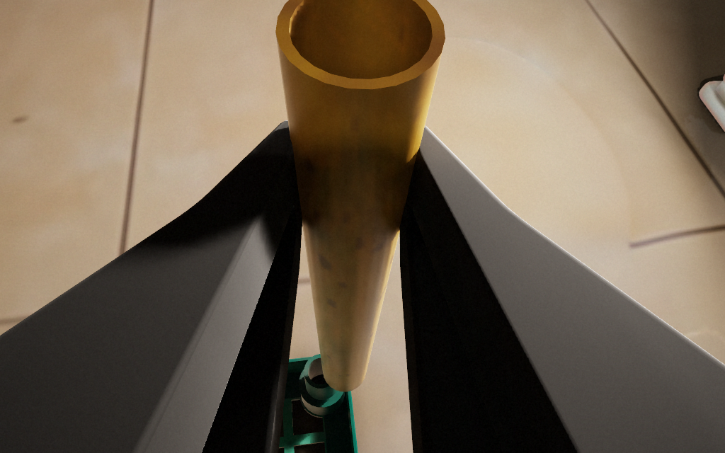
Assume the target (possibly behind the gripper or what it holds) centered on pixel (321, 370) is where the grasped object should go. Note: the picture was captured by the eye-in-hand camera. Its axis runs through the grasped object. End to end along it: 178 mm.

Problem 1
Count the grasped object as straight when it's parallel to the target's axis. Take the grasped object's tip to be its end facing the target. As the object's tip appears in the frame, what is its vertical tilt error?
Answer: Tip tilted up
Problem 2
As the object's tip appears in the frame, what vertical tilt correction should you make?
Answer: Tip tilted down
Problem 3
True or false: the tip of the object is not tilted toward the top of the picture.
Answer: False
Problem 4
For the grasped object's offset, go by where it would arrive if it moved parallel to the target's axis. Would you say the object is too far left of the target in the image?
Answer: No
